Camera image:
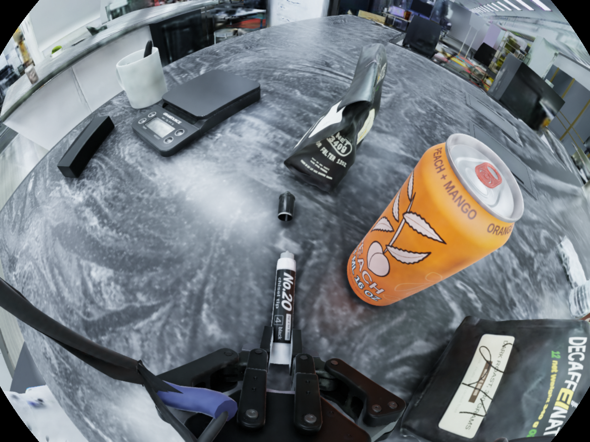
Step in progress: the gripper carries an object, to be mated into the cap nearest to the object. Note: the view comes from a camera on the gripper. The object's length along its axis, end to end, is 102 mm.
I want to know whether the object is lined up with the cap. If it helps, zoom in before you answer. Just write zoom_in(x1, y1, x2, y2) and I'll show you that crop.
zoom_in(230, 200, 340, 310)
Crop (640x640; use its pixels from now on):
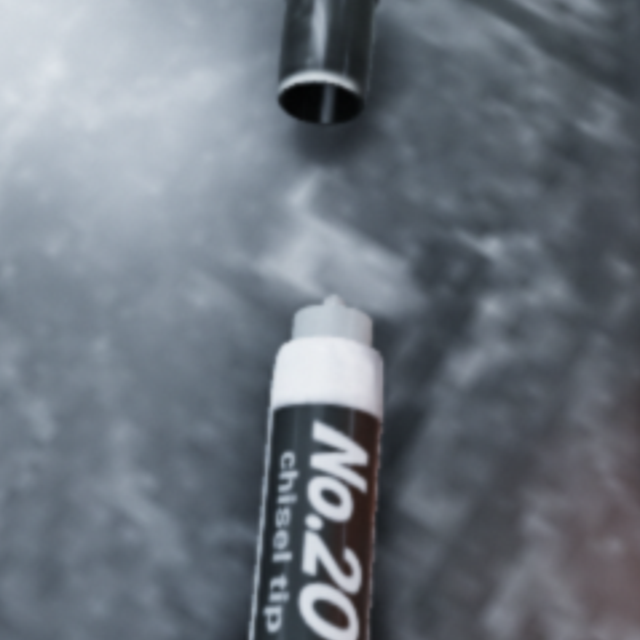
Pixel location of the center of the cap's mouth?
(321,103)
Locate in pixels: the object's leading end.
(334,296)
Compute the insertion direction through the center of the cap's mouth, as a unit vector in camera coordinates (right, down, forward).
[0.06, -0.86, 0.50]
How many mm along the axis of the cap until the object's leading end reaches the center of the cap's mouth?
34.6 mm
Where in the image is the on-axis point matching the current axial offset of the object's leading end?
(302,288)
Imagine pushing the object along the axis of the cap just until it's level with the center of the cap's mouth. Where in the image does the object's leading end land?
(350,112)
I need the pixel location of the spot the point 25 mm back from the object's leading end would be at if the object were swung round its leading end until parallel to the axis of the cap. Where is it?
(322,444)
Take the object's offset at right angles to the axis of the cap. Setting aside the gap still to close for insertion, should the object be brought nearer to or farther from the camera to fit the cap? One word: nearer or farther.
nearer
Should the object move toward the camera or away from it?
toward
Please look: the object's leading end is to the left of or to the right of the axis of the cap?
Right
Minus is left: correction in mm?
-5.3 mm
